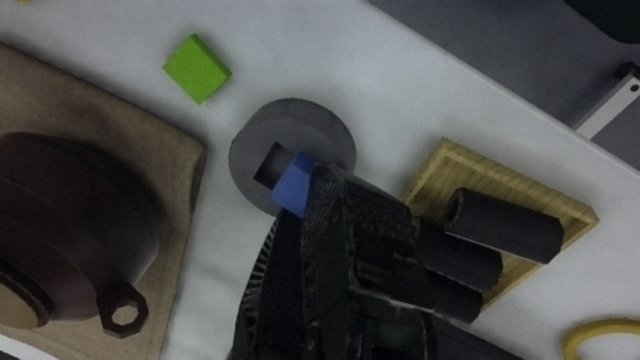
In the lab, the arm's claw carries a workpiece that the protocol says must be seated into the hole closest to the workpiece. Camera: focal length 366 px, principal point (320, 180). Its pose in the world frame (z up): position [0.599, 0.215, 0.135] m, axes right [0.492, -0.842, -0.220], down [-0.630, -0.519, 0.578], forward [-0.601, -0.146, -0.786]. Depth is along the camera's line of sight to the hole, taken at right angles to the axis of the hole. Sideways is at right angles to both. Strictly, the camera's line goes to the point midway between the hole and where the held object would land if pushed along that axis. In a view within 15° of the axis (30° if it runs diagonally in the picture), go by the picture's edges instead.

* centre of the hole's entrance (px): (287, 175)
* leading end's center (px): (309, 180)
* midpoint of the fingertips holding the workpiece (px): (312, 186)
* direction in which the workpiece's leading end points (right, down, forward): [0.20, -0.57, 0.80]
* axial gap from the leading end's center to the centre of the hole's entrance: 3.2 mm
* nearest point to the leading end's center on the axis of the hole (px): (285, 179)
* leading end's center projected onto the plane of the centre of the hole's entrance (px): (310, 177)
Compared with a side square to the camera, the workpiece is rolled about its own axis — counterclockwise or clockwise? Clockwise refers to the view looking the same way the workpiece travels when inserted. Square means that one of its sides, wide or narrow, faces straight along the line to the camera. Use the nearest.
clockwise
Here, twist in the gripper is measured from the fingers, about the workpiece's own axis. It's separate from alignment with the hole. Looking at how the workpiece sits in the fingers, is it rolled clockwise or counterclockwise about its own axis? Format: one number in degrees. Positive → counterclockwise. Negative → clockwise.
-0.7
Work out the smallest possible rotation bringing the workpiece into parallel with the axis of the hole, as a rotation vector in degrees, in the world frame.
[0, -1, 0]
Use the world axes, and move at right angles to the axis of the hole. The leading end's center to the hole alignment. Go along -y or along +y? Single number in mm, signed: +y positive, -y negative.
9.6
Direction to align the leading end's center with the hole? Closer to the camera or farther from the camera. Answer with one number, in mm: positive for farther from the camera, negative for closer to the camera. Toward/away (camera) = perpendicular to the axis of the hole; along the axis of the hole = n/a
5.2
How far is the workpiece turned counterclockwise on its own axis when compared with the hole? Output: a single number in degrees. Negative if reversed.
-0.8
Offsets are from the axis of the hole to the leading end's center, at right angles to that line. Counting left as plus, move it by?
10.5 mm
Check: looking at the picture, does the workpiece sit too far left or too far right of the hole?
Too far right
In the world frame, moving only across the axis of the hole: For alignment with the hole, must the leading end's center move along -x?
yes
